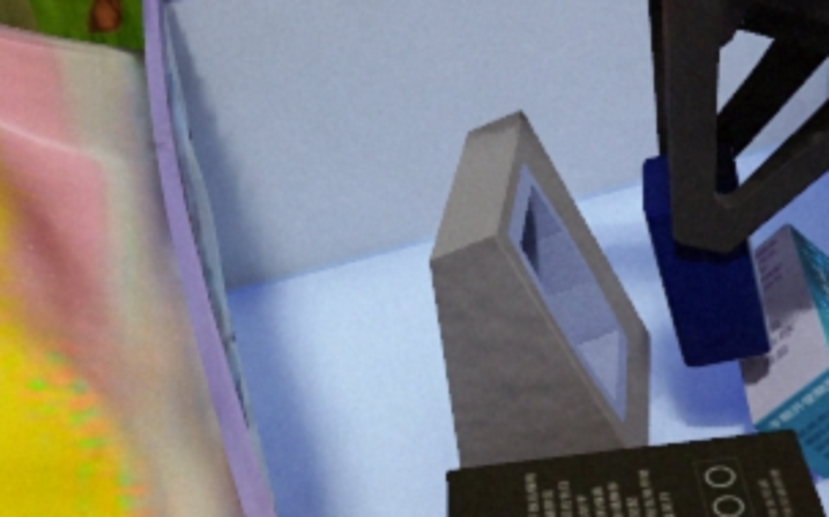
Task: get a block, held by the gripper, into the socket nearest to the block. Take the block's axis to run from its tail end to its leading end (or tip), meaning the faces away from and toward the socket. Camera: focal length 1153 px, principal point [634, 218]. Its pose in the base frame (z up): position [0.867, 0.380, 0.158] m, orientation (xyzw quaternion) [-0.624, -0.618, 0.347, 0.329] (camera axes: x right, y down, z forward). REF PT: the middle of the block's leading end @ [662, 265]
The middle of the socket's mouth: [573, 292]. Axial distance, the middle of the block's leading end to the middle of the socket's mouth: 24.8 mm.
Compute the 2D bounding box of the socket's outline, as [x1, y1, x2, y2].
[519, 179, 619, 408]
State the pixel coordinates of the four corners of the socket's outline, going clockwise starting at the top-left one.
[532, 179], [619, 327], [615, 408], [519, 250]
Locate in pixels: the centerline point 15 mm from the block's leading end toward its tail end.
[719, 254]
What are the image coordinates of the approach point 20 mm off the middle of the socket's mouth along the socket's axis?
[642, 266]
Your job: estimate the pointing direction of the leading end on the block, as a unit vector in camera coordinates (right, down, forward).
[-0.97, 0.19, 0.11]
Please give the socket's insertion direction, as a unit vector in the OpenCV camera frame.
[-0.91, 0.35, 0.23]
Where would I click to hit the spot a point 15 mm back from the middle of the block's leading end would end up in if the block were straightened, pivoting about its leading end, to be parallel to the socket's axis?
[716, 245]
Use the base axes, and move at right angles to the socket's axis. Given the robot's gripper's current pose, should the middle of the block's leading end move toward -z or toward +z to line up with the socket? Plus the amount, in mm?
1.9 mm +z
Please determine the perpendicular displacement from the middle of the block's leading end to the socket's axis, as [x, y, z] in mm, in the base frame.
[0.2, -0.8, 1.9]
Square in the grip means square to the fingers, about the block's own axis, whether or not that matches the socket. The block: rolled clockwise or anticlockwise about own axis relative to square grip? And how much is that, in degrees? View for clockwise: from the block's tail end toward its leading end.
1° clockwise
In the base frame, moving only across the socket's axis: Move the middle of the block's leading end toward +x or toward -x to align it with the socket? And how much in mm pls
0.2 mm +x
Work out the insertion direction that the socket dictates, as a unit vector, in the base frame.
[0.00, -0.92, -0.40]
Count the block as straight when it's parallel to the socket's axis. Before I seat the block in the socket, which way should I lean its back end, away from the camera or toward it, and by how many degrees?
Toward the camera, by 7 degrees.
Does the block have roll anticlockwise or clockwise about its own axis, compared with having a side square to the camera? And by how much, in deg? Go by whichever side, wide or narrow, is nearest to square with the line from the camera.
35° anticlockwise
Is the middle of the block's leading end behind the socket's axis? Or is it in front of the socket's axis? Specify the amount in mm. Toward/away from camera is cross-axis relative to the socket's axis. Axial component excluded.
Can't tell exactly from this view: somewhere between 7.0 mm in front and 4.0 mm behind. A closer look or another angle would help.
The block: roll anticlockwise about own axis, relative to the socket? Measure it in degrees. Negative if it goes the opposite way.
2
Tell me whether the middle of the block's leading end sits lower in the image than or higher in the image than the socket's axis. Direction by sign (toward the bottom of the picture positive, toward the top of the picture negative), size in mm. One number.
1.6
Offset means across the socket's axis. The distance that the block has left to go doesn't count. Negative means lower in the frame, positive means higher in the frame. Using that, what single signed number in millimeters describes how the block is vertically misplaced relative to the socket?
-1.6 mm
